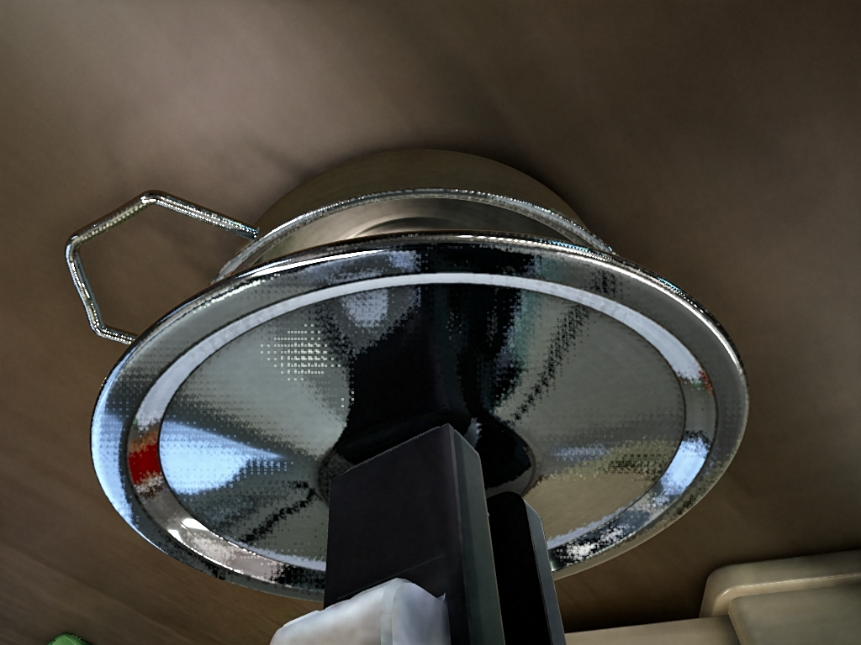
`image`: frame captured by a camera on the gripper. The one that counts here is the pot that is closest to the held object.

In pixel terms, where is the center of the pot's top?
(424, 403)
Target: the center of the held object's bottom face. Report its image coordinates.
(426, 464)
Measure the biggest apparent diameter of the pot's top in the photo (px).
490
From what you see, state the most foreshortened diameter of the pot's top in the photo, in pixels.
357
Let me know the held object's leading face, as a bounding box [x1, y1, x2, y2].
[92, 222, 742, 593]
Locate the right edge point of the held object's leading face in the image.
(733, 437)
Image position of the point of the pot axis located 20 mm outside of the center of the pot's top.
(430, 478)
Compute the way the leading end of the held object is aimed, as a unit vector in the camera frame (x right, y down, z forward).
[-0.08, -0.73, 0.68]
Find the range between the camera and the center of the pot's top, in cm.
15.5 cm
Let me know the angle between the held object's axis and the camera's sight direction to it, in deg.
58
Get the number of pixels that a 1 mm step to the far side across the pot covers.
3.4
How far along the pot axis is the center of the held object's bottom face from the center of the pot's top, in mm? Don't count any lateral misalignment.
32 mm
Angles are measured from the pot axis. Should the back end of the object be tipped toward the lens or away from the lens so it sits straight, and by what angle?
Toward the lens, 9°
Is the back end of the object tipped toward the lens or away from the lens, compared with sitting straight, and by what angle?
Away from the lens, 9°
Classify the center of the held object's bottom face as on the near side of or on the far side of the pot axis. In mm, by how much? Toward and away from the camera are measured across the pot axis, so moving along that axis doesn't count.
19 mm to the near side
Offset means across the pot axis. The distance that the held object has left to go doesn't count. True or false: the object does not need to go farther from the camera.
False
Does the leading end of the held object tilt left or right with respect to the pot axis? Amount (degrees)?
1° left
